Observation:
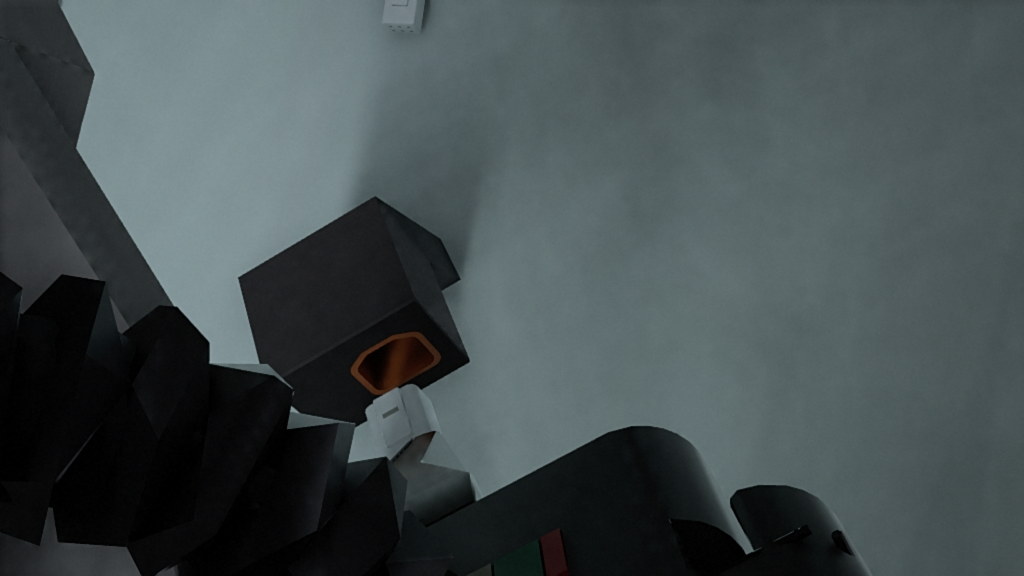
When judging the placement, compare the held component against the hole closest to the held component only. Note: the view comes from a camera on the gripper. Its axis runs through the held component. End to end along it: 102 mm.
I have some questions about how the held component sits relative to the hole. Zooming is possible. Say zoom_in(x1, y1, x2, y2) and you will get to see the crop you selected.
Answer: zoom_in(300, 310, 460, 470)
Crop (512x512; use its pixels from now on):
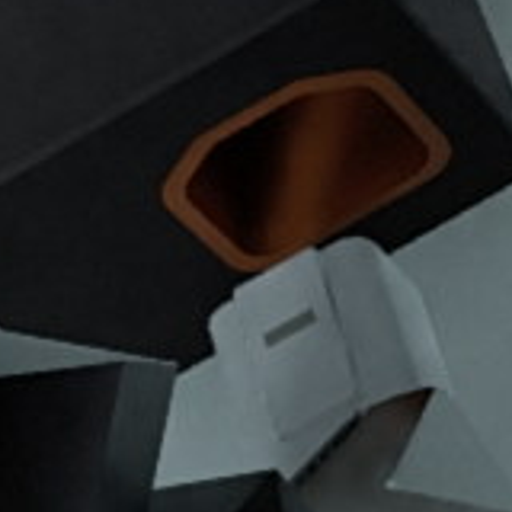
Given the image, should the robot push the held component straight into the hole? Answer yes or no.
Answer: No. Tilt the held component's tail end 3° away from the camera, pivoting on its leading end. Move the held component 2 mm right and 2 mm towards the camera. Then push it straight in.
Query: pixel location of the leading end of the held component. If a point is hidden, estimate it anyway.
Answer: (314, 310)
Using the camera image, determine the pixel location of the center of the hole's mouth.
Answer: (308, 172)
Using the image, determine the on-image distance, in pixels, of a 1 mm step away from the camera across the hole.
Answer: 11.7
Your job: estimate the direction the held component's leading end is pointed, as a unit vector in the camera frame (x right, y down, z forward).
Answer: [-0.30, -0.67, 0.68]
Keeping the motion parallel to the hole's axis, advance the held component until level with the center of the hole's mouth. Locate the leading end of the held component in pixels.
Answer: (278, 203)
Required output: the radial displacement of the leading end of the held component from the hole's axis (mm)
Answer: 3
